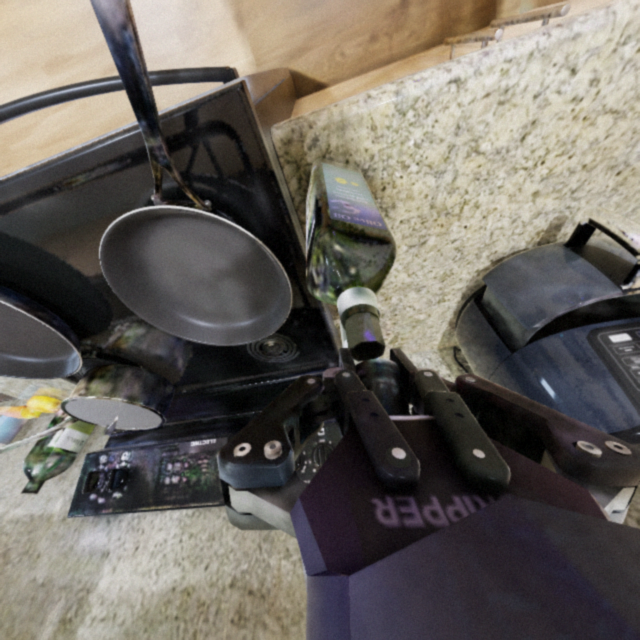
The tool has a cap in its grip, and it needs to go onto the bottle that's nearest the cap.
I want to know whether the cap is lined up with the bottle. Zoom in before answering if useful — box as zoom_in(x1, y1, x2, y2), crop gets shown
zoom_in(320, 320, 420, 420)
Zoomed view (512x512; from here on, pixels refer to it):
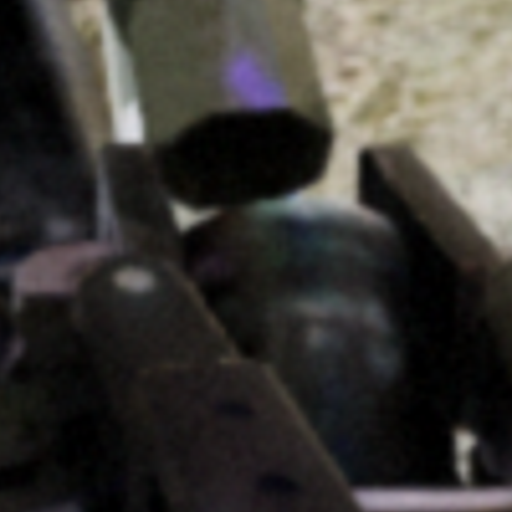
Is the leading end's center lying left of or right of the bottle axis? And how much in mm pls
Right, 2.2 mm
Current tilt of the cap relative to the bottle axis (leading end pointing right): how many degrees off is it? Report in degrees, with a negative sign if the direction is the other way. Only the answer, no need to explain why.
2
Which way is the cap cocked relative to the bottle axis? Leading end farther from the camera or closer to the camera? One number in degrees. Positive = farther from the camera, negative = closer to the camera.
1
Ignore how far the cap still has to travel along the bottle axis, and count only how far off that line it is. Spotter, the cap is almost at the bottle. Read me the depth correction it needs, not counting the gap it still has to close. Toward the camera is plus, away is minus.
+2.9 mm
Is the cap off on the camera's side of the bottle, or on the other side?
the other side
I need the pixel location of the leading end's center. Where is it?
(279, 263)
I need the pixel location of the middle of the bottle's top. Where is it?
(240, 163)
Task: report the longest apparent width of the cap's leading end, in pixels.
248 px
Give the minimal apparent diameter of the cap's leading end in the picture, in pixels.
122 px
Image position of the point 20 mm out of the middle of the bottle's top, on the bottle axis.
(268, 299)
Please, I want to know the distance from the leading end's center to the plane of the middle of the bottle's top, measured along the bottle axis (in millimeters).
14.0 mm
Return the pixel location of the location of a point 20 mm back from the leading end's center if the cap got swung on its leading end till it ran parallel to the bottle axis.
(312, 416)
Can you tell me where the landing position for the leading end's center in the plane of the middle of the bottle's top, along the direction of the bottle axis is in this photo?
(259, 172)
